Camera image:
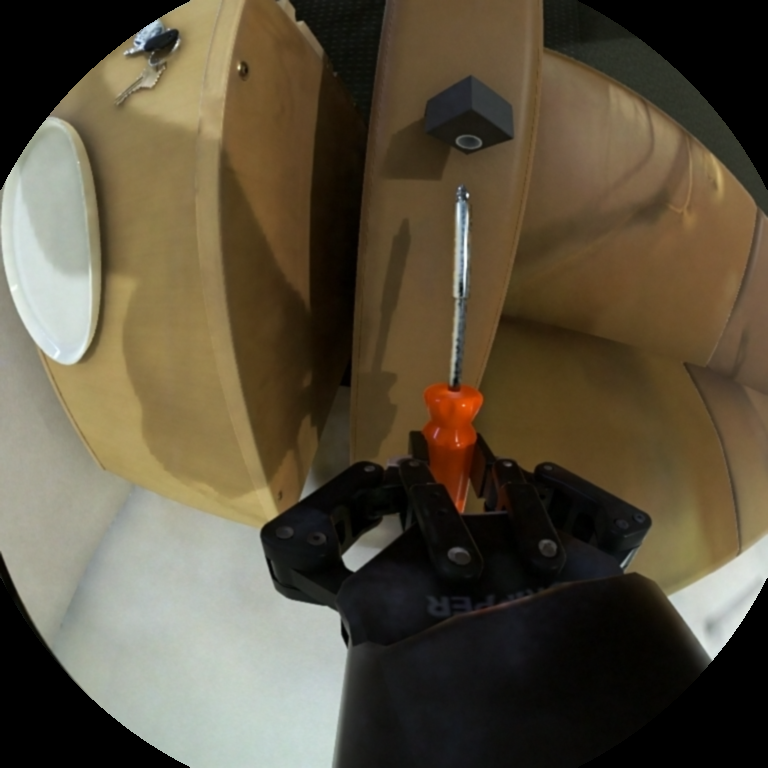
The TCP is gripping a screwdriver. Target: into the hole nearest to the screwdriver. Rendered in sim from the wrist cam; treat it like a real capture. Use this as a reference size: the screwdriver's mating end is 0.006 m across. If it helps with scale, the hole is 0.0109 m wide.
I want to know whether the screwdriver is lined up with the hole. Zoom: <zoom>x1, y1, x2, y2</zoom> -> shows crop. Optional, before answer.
<zoom>390, 90, 550, 250</zoom>
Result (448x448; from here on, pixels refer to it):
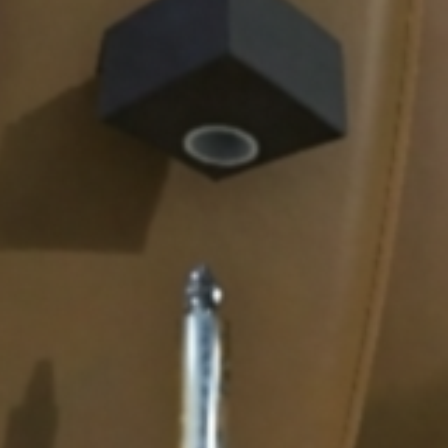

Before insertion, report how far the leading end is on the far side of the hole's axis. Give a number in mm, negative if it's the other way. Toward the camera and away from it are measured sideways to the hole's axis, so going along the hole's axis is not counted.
3.3

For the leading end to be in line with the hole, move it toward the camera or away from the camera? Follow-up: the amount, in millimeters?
3.3 mm toward

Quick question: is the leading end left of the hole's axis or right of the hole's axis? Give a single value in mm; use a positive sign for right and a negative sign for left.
-2.7

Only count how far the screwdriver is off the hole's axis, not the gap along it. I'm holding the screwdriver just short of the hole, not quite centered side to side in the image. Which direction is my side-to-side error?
Leftward.

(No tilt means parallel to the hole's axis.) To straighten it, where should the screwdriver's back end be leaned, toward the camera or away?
It should be leaned toward the camera.

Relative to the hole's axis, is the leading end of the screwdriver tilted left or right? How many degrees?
3.4° left

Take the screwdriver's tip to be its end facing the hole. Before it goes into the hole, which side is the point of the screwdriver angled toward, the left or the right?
It's angled toward the left.

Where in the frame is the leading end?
[201, 263]

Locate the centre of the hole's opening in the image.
[221, 146]

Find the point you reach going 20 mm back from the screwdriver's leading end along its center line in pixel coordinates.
[202, 368]

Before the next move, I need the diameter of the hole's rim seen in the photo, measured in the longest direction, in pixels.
62

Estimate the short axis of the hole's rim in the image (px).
31

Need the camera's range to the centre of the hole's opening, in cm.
16.5 cm

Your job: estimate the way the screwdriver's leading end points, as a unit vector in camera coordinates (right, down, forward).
[0.02, -0.95, -0.30]

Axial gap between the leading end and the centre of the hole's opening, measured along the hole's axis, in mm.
24.4 mm

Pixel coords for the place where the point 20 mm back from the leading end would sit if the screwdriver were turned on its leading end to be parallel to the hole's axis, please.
[195, 365]

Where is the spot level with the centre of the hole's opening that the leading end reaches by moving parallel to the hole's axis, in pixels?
[205, 153]
